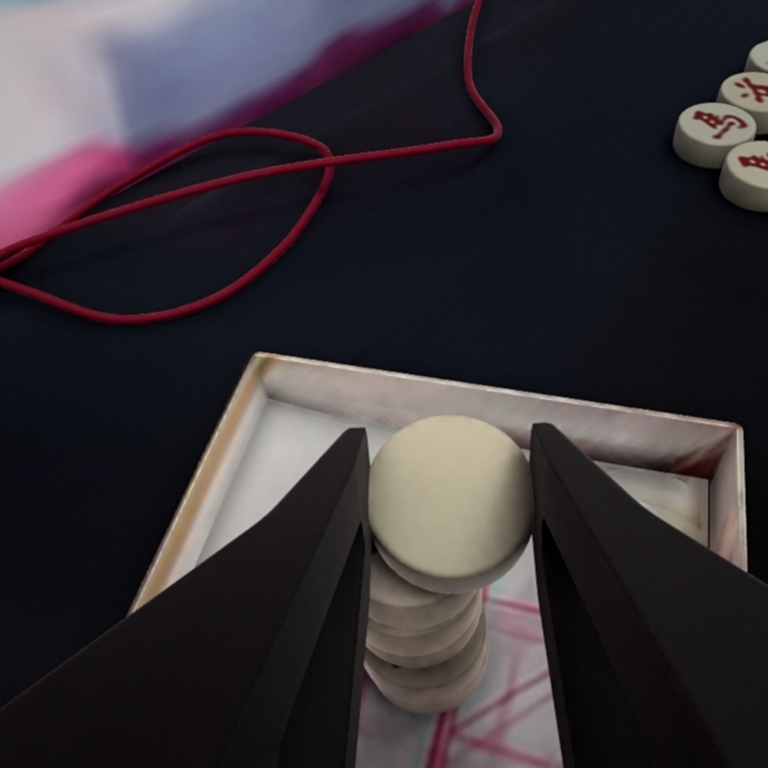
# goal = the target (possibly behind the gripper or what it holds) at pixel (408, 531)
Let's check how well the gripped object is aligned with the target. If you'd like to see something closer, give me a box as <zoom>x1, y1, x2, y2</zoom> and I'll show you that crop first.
<zoom>250, 350, 650, 750</zoom>
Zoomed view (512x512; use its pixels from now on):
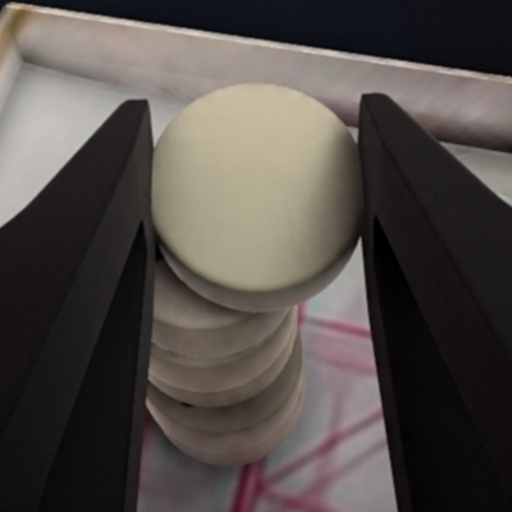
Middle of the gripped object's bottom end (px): x=256, y=209
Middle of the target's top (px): x=202, y=232
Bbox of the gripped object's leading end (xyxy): [153, 115, 361, 314]
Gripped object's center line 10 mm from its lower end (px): x=255, y=181
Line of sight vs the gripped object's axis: 19°
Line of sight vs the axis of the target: 28°

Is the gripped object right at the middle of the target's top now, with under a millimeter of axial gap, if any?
No
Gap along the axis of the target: 6 mm
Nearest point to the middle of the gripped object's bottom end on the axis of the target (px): x=199, y=210
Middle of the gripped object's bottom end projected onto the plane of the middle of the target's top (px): x=257, y=232

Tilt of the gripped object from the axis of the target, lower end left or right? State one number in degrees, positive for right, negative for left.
+1

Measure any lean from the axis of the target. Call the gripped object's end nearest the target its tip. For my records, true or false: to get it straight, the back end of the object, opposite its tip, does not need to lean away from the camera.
False
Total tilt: 10°
